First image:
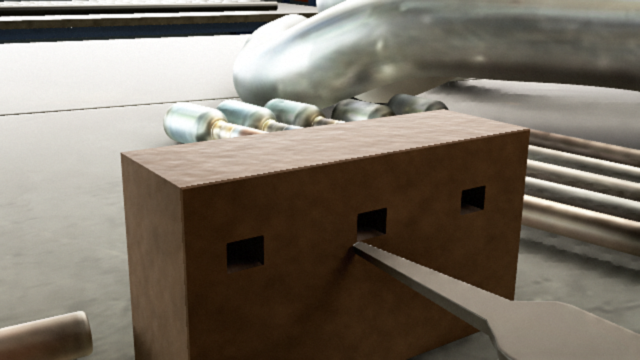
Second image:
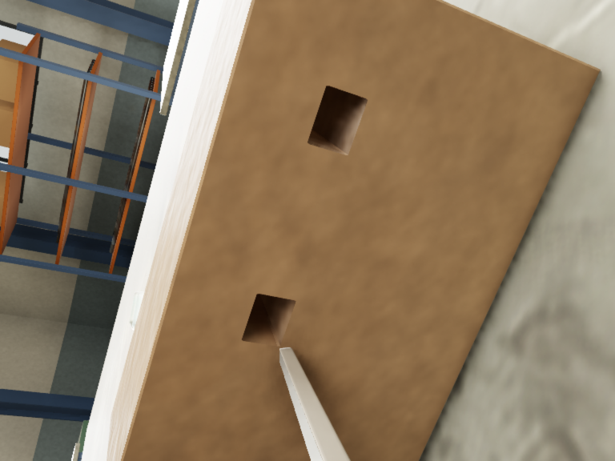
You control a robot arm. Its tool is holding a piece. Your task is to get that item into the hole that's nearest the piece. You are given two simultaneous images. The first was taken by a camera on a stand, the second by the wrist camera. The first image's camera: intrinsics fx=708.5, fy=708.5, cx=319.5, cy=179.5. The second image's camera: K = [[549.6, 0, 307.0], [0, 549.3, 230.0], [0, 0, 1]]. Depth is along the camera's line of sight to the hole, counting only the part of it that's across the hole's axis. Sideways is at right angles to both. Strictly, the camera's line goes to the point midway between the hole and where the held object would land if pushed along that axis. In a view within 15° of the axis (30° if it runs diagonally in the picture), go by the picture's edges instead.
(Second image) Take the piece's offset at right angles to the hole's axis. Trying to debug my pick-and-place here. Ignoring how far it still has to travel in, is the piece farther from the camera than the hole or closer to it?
Farther
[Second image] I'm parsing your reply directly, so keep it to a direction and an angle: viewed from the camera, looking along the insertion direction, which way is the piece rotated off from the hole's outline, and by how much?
counterclockwise 17°
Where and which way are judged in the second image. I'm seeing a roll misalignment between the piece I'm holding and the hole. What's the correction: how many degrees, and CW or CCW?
17° CW
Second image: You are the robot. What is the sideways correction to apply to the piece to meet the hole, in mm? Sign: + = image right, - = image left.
-1 mm
